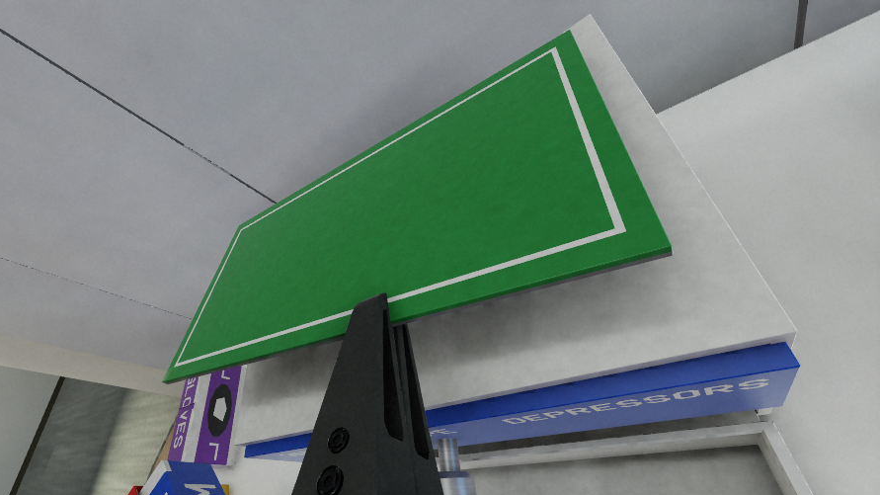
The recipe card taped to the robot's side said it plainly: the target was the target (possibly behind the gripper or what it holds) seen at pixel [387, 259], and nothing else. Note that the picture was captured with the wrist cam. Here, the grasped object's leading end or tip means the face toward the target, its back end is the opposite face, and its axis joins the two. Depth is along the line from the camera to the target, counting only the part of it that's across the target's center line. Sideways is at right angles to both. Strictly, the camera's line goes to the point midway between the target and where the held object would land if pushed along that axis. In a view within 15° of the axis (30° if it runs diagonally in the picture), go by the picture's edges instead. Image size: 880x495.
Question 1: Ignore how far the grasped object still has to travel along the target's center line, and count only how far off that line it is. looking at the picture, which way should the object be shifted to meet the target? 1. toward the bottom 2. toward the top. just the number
2
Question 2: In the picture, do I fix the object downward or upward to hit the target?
Fix it upward in the picture.
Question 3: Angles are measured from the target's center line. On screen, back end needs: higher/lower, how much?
Lower, 10°
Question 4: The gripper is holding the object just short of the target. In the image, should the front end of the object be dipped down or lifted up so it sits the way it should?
up
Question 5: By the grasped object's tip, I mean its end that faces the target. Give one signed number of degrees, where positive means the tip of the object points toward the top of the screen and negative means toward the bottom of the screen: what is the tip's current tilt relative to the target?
-10
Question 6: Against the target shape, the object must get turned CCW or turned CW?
CCW
